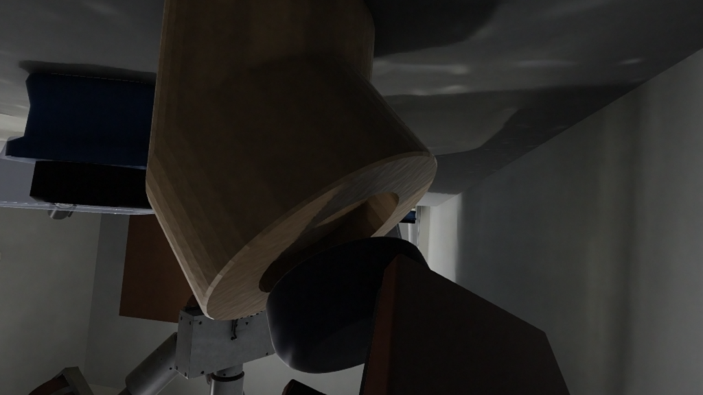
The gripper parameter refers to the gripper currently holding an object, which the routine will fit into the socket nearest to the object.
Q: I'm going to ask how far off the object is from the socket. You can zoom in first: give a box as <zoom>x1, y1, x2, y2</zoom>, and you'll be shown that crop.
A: <zoom>160, 45, 510, 395</zoom>
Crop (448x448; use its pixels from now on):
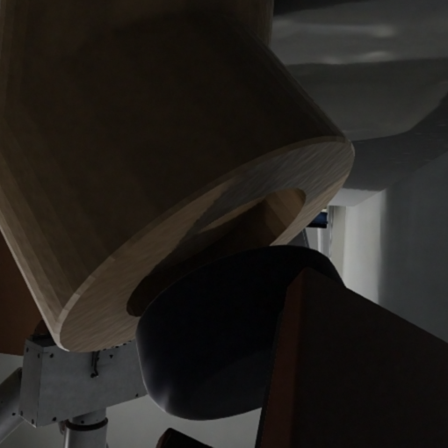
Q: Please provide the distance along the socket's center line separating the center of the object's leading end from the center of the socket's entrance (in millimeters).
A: 8.9
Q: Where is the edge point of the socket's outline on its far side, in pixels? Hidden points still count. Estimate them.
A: (232, 274)
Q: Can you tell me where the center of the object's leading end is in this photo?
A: (239, 308)
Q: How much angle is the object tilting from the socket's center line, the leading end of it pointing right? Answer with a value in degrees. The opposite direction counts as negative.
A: 12
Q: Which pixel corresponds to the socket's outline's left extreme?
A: (132, 316)
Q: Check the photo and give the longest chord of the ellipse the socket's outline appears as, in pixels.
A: 213
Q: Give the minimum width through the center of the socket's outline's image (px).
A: 54
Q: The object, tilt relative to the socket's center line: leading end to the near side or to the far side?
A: far side
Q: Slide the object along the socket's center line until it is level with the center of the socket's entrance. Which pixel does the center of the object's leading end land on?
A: (210, 264)
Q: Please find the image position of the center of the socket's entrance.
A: (221, 255)
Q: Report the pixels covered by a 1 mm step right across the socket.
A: 5.9
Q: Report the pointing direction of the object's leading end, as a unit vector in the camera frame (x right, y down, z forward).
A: [-0.33, -0.71, 0.63]
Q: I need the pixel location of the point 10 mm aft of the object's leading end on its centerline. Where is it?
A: (260, 365)
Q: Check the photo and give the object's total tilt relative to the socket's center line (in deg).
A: 22
